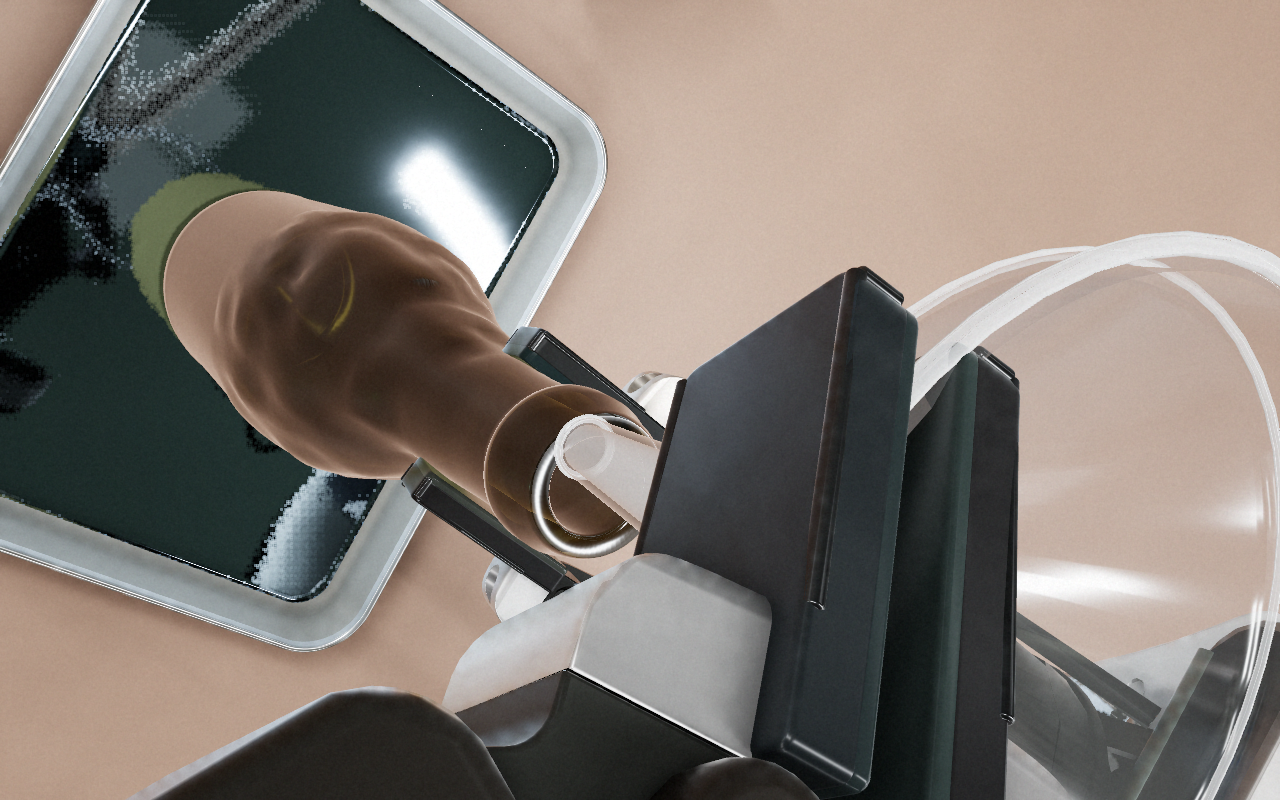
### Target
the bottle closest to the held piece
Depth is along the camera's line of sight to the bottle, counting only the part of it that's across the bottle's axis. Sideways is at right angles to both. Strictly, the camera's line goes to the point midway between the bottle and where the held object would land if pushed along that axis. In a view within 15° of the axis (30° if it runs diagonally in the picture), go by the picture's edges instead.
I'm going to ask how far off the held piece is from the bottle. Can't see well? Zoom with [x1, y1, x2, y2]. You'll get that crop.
[430, 290, 750, 610]
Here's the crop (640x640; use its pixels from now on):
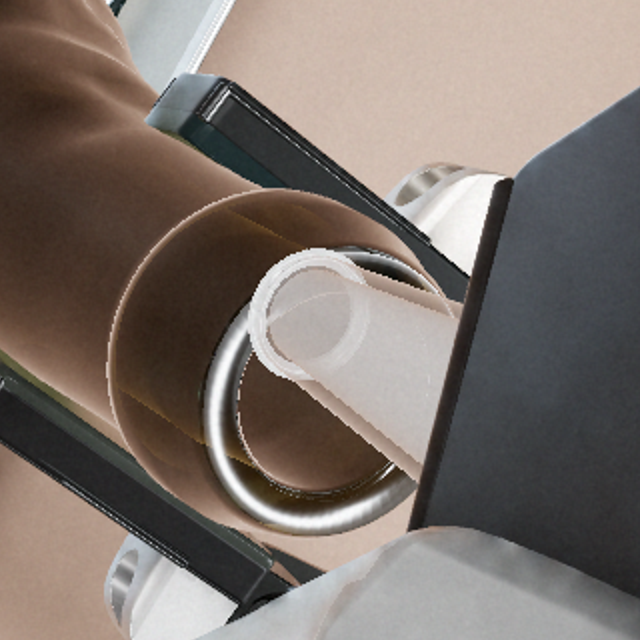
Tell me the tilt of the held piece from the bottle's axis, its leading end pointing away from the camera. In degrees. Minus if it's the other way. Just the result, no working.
-1
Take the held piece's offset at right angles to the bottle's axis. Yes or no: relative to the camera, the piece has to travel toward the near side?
No
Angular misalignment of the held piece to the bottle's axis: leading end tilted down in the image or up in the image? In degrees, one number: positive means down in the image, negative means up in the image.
0
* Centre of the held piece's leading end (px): (306, 312)
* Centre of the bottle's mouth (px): (337, 395)
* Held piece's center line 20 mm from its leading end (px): (416, 375)
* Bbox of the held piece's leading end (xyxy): [244, 246, 365, 378]
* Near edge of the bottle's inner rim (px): (257, 348)
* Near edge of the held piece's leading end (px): (255, 282)
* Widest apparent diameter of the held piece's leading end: 137 px
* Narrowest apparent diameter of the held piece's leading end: 115 px
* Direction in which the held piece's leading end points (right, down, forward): [-0.50, -0.23, 0.83]
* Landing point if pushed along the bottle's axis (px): (295, 306)
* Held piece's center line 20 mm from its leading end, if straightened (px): (414, 373)
